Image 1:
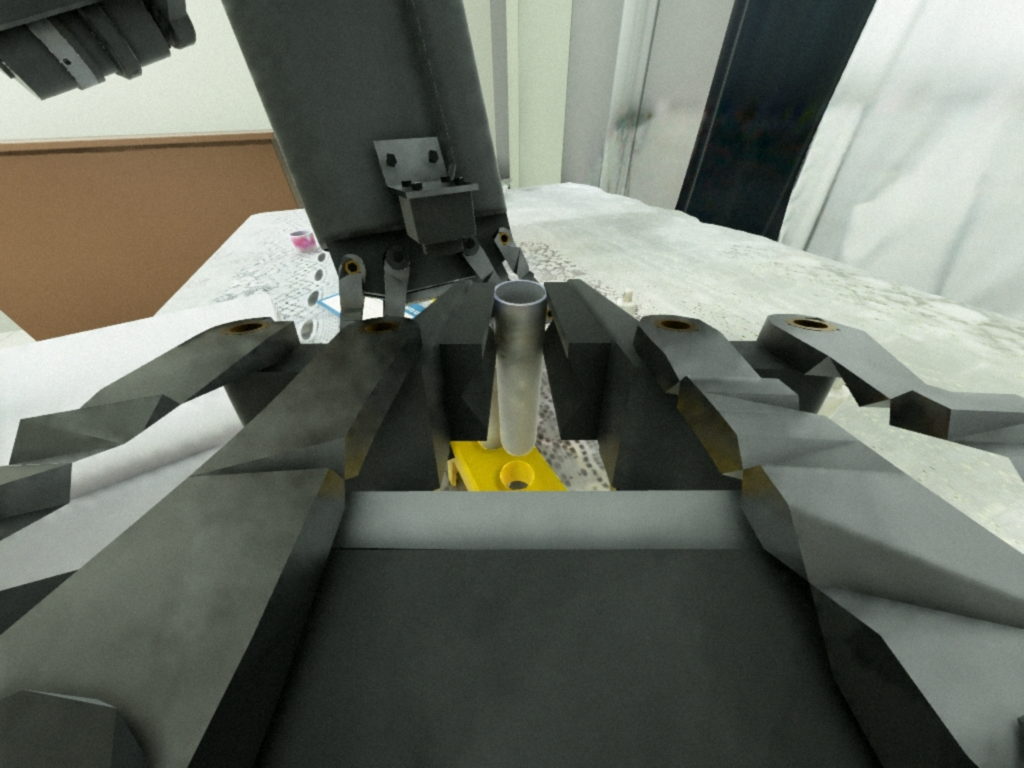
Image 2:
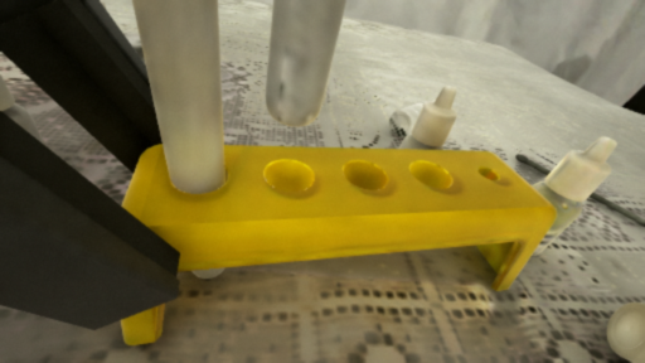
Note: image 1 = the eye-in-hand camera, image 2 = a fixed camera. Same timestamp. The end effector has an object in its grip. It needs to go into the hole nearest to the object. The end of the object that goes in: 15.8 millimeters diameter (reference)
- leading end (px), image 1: x=518, y=446
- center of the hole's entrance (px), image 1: x=517, y=474
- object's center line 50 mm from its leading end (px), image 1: x=519, y=360
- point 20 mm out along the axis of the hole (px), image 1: x=516, y=449
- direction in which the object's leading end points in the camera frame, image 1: [0.00, 0.74, 0.67]
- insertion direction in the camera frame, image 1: [0.02, 0.76, 0.65]
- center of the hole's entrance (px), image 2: x=289, y=174
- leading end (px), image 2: x=291, y=118
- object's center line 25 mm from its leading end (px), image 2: x=306, y=23
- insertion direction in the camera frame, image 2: [-0.18, 0.76, 0.62]
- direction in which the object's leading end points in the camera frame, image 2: [-0.21, 0.76, 0.61]
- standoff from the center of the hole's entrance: 19.7 mm
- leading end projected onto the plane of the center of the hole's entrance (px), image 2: x=284, y=171
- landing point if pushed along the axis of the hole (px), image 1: x=518, y=471

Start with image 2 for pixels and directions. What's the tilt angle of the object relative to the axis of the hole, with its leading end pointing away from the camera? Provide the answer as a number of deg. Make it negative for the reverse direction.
-0.5

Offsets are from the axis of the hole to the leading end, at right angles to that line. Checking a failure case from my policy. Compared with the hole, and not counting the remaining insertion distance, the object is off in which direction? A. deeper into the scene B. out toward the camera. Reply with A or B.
A

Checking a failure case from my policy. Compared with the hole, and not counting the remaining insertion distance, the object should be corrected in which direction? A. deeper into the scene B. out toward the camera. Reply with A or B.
B

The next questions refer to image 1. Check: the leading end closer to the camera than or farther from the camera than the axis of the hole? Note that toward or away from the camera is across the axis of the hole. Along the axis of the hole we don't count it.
farther

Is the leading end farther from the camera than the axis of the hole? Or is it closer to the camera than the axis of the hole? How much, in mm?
farther, 2.0 mm
